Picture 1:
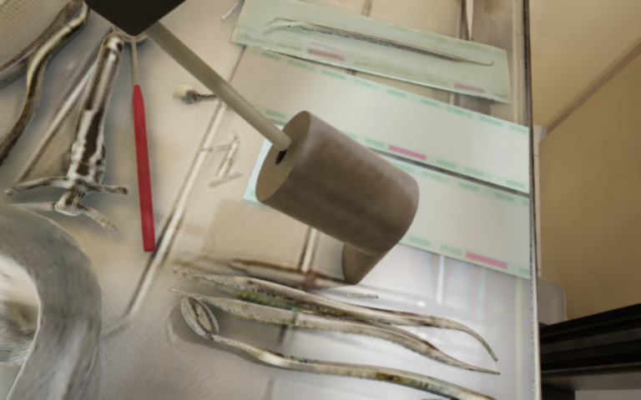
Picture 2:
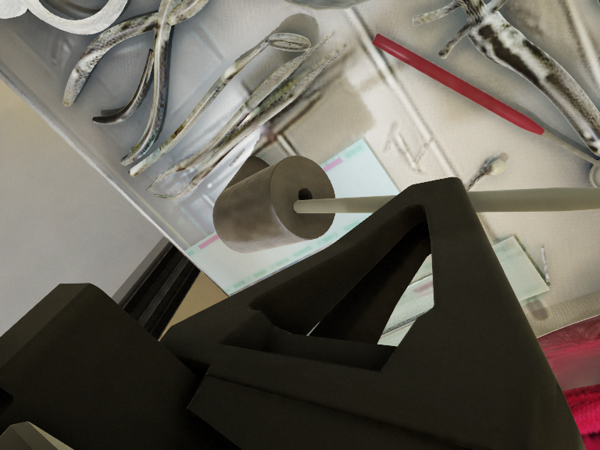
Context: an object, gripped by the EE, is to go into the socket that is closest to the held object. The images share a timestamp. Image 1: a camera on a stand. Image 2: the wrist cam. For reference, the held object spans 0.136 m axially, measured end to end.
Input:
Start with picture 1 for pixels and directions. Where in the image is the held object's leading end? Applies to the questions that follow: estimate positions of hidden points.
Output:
x=286, y=145
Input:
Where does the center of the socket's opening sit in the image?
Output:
x=281, y=155
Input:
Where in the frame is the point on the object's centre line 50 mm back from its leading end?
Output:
x=157, y=32
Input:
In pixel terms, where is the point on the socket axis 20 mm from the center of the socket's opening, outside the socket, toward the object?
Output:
x=230, y=127
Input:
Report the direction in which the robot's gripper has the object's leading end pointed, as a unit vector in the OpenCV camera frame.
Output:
[0.69, 0.58, 0.44]
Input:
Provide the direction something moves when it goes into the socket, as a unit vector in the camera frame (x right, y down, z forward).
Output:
[0.81, 0.42, 0.41]
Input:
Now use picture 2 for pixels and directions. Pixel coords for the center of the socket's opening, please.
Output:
x=305, y=196
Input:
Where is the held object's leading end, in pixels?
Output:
x=297, y=206
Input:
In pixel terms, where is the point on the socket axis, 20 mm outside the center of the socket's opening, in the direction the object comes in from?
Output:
x=339, y=184
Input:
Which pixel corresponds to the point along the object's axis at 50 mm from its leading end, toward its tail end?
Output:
x=403, y=204
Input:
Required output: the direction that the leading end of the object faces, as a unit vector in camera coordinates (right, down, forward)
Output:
[-0.64, -0.02, 0.77]
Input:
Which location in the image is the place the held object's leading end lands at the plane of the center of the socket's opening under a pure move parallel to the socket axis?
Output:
x=294, y=207
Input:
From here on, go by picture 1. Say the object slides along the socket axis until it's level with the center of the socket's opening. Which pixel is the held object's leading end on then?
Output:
x=291, y=148
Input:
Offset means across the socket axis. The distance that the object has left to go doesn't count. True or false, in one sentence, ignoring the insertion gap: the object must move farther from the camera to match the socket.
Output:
True, it must move farther from the camera.
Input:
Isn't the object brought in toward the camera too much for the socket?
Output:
Yes
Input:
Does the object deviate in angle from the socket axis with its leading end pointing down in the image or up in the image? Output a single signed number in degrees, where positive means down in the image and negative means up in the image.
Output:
11
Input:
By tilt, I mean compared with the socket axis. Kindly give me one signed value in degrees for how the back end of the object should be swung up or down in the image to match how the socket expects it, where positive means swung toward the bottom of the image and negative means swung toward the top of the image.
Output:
+11°
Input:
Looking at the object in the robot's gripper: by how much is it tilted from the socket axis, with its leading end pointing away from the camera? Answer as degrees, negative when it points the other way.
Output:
1
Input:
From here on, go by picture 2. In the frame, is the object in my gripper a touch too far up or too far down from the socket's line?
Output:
down
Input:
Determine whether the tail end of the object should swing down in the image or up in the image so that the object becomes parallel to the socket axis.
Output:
Up
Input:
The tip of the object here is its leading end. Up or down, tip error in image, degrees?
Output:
Up 11°
